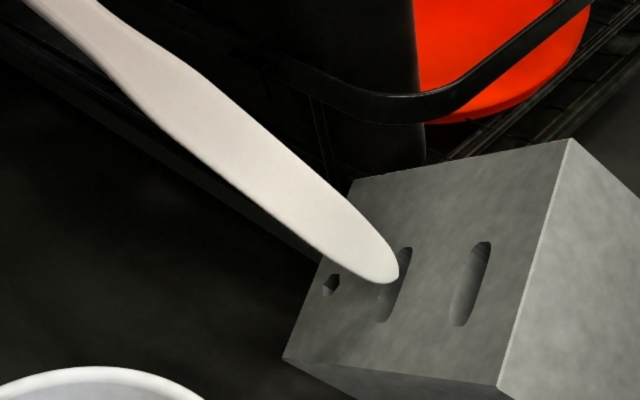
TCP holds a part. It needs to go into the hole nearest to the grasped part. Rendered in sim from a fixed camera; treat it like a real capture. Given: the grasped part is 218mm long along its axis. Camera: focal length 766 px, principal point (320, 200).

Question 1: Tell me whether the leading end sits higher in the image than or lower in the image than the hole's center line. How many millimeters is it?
Higher, 1.8 mm

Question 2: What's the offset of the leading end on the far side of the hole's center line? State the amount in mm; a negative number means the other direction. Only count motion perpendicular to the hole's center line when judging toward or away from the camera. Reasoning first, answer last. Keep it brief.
Leading end at (396, 277), hole at (392, 284)
Gap along the axis ≈ 2.7 mm
Pushed straight in, it lands at (404, 282)
Its miss has a component of 8.9 px towards the camera
Scale that way ≈ 2.51 px/mm
Offset = 8.9 / 2.51 = 3.5 mm
Final answer: -3.5

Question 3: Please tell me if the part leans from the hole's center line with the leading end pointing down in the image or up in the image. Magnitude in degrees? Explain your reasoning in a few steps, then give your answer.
Leading end at (396, 277)
50 mm back along its center line: (227, 142)
If it were straight, that would be at (223, 164)
The difference has a component of 21.8 px up in the image
At about 4.88 px/mm, that's 21.8 / 4.88 = 4.5 mm
Its rear end leans asin(4.5 / 50) = 5° that way, so its leading end points down in the image
Final answer: Down, 5°

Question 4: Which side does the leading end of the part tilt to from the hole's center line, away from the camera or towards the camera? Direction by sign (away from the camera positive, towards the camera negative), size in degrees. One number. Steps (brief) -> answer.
If it were straight, the part would be seen about 55° from end-on
It's seen about 64° from end-on
Its rear end leans 64 - 55 = 9° away from the camera, so its leading end points towards the camera
Final answer: -9

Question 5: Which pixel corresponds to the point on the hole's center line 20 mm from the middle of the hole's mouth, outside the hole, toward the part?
(330, 244)
